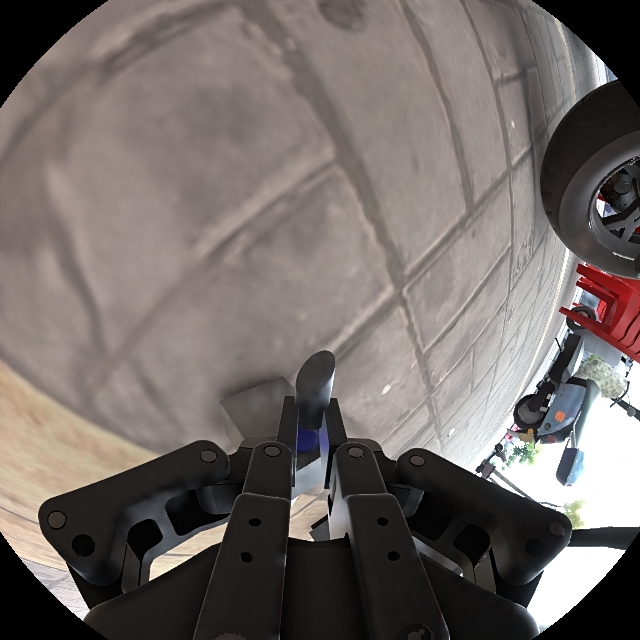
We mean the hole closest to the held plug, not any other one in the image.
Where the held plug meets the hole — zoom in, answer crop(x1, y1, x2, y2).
crop(240, 340, 400, 500)
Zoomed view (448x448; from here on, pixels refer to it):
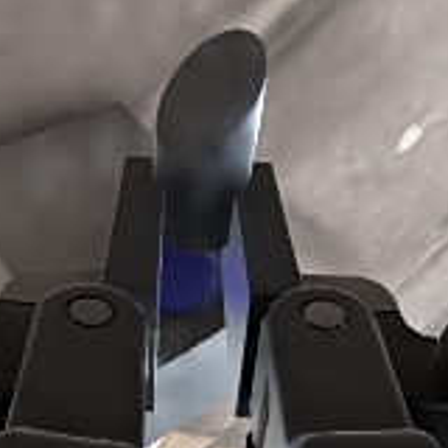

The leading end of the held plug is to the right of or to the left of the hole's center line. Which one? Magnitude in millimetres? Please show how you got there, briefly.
Leading end at [195, 226], hole at [171, 274]
Gap along the axis ≈ 12.1 mm
Pushed straight in, it lands at [190, 268]
Its miss has a component of 17.8 px right
Scale that way ≈ 5.74 px/mm
Offset = 17.8 / 5.74 = 3.1 mm
=> right, 3.1 mm

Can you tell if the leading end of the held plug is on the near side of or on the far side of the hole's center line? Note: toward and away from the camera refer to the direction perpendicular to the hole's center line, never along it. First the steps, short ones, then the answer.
Leading end at [195, 226], hole at [171, 274]
Gap along the axis ≈ 12.1 mm
Pushed straight in, it lands at [190, 268]
Its miss has a component of 7.8 px to the far side
Scale that way ≈ 4.47 px/mm
Offset = 7.8 / 4.47 = 1.7 mm
=> far side

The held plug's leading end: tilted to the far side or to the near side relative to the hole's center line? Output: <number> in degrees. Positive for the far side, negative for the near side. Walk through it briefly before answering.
Leading end at [195, 226]
30 mm back along its center line: [209, 87]
If it were straight, that would be at [211, 88]
The difference has a component of 0.7 px to the far side
At about 4.53 px/mm, that's 0.7 / 4.53 = 0.2 mm
Its tail end leans asin(0.2 / 30) = 0° that way
=> 0
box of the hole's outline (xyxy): [127, 241, 216, 310]
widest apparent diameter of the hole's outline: 89 px
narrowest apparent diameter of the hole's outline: 69 px
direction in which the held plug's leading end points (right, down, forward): [-0.09, 0.88, 0.47]
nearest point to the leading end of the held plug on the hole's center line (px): [175, 232]
